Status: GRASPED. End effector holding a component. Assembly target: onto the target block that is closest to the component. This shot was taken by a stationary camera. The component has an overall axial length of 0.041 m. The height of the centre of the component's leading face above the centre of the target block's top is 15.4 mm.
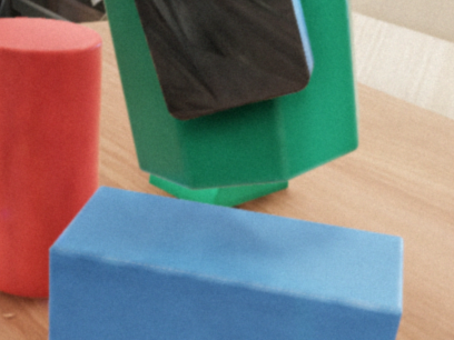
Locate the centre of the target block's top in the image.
x=236, y=240

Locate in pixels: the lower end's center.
x=251, y=145

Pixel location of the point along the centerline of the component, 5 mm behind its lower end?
x=247, y=117

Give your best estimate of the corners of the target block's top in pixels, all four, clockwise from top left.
x=99, y=183, x=405, y=234, x=404, y=311, x=45, y=247

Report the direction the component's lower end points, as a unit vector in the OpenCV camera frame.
[0.15, 0.85, 0.50]

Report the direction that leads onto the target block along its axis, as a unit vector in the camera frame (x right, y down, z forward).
[-0.10, 0.85, 0.52]

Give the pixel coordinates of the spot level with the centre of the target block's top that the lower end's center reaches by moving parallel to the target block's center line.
x=242, y=224

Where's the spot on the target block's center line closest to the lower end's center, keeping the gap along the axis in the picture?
x=245, y=158

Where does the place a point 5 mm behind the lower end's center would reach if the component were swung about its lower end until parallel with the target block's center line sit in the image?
x=255, y=117

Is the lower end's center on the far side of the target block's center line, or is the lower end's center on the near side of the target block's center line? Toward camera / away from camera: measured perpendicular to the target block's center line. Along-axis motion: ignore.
far side

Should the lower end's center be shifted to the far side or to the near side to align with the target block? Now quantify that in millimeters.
near side, 6.9 mm

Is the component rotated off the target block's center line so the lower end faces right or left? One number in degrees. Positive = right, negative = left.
+14

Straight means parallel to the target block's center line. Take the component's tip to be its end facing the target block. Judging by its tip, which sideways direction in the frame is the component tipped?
Right
